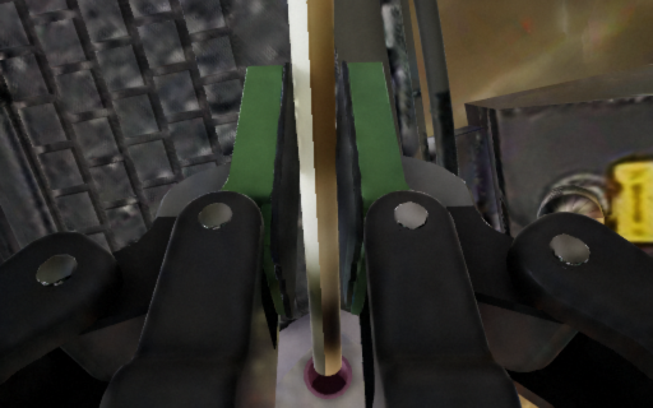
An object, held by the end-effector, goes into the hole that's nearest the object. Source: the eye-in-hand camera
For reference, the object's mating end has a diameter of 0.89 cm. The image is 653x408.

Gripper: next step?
Swing the object's tail end 17° nearer to the camera, pivoting on its leading end. Then guide it straight in.
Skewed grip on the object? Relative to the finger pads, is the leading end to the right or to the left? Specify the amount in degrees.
0°
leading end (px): [327, 364]
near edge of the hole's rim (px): [329, 395]
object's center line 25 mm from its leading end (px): [324, 304]
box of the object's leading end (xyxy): [313, 352, 341, 376]
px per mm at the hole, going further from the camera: 3.0
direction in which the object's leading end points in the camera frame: [0.03, 0.87, 0.50]
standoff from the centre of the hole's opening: 0.008 m
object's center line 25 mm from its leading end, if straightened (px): [324, 326]
